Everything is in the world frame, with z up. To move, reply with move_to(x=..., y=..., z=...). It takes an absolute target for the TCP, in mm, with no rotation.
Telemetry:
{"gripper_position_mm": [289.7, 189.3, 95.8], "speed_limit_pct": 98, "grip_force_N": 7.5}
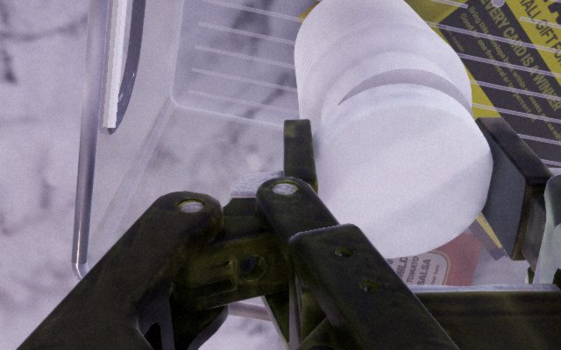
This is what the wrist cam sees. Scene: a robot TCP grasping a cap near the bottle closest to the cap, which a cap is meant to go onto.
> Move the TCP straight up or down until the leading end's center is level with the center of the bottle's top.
move_to(x=289.7, y=189.3, z=89.4)
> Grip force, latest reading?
7.5 N
